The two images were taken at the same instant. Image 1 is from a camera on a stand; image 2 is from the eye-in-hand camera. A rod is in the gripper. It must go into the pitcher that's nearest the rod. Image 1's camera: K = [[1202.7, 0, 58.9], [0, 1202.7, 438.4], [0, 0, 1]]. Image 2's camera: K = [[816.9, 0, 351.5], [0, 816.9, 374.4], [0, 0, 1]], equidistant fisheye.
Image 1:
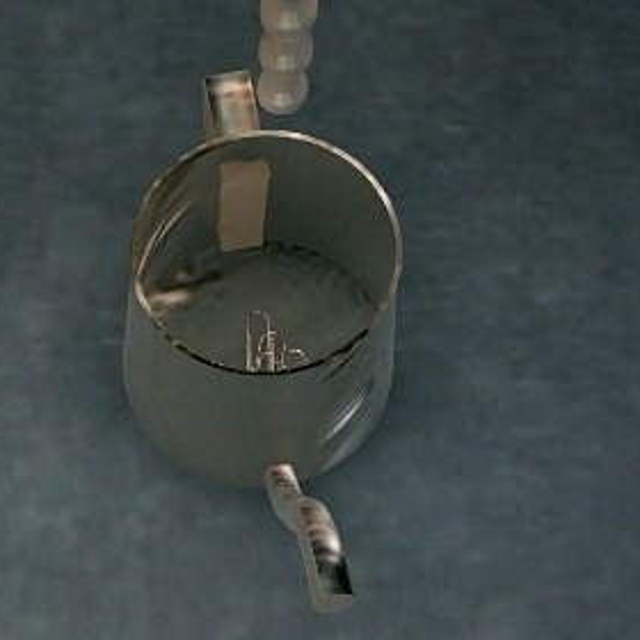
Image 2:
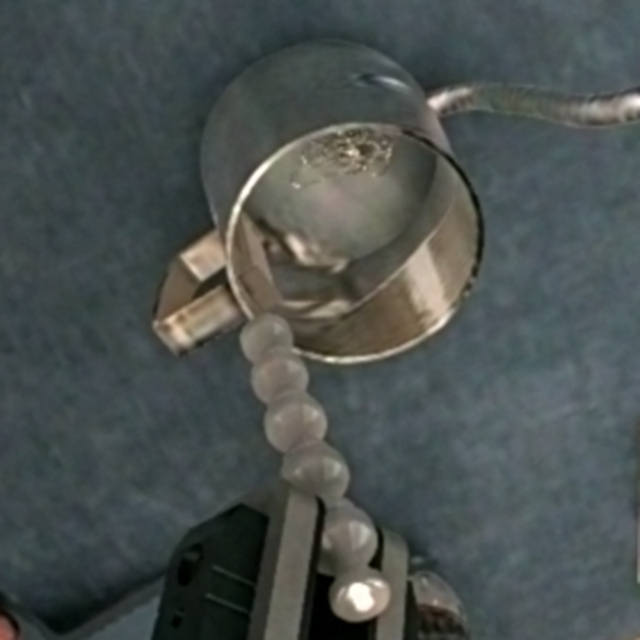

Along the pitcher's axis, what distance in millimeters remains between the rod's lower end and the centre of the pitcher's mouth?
27 mm

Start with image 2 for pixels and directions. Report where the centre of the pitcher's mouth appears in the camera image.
[357, 249]

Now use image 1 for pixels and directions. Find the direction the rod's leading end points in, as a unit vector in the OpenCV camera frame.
[0.14, 0.18, 0.97]

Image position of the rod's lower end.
[281, 93]

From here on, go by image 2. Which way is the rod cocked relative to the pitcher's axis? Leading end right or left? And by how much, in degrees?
Left, 6°

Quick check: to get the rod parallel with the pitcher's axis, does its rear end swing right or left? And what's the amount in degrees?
Left, 6°

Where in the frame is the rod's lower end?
[265, 335]

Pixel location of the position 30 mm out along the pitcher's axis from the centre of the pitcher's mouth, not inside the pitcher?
[380, 307]

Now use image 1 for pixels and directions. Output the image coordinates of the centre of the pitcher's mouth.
[263, 249]

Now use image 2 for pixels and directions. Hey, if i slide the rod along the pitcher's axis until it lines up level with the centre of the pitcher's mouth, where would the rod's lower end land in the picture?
[258, 280]

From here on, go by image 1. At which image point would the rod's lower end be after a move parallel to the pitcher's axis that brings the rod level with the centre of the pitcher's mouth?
[276, 155]

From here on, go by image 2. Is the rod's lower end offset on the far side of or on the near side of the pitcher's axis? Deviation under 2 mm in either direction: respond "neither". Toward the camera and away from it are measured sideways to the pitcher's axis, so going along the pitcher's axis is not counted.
neither

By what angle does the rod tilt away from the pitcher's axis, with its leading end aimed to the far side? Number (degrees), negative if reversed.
1

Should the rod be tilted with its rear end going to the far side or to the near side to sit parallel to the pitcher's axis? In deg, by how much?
Far side, 1°

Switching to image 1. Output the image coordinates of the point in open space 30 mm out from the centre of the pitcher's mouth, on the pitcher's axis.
[267, 187]

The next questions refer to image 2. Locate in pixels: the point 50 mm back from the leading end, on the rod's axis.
[315, 474]

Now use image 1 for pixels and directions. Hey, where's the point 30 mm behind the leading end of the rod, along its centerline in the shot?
[288, 22]

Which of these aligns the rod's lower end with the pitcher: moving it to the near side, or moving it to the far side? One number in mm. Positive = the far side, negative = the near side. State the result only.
-25

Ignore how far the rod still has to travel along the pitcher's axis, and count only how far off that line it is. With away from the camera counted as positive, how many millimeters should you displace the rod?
-25 mm

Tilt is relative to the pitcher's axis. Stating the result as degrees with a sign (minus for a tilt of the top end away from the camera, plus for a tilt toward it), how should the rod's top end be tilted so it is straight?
-6°

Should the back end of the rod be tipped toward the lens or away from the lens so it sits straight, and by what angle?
Away from the lens, 6°
